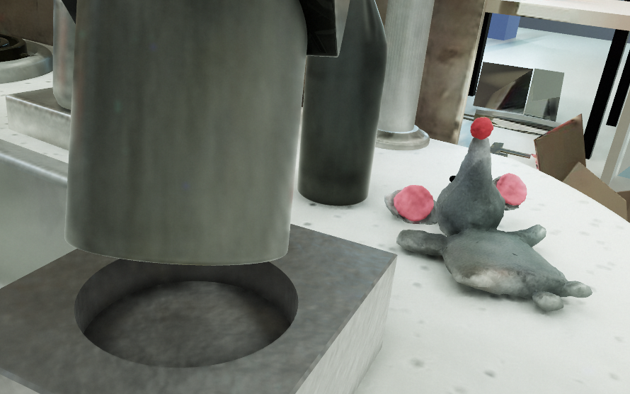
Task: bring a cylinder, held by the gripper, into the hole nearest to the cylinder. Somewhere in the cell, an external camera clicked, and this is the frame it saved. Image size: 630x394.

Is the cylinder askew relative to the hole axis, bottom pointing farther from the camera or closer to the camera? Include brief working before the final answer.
If it were straight, the cylinder would be seen about 62° from end-on
It's seen about 81° from end-on
Its rear end leans 81 - 62 = 19° farther from the camera, so its bottom points closer to the camera
Answer: Closer
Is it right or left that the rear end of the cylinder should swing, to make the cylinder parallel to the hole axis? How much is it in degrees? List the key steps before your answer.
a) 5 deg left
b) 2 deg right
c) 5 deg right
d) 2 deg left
Bottom at (180, 244)
30 mm back along its center line: (191, 94)
If it were straight, that would be at (178, 97)
The difference has a component of 13.4 px right
At about 5.44 px/mm, that's 13.4 / 5.44 = 2.5 mm
Its rear end leans asin(2.5 / 30) = 5° that way, so its bottom points left
Answer: a
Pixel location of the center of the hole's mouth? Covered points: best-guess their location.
(190, 295)
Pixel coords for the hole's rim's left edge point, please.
(75, 300)
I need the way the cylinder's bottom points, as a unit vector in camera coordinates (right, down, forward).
[-0.09, 0.99, 0.10]
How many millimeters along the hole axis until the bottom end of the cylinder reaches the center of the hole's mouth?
12.1 mm
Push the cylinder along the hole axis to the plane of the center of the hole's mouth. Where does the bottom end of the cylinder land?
(181, 295)
